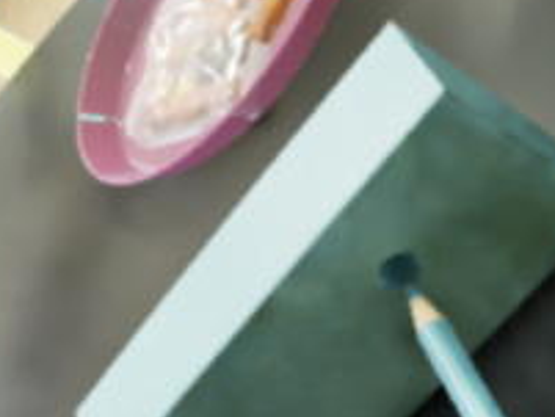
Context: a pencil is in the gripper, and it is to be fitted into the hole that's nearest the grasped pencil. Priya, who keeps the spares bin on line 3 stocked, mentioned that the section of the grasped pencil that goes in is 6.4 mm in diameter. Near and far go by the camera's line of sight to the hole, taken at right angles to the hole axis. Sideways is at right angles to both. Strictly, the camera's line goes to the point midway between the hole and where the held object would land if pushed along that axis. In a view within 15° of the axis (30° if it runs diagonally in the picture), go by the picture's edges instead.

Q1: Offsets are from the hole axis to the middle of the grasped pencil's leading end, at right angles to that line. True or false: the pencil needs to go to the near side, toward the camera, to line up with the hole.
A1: False
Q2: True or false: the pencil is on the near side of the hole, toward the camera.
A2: True
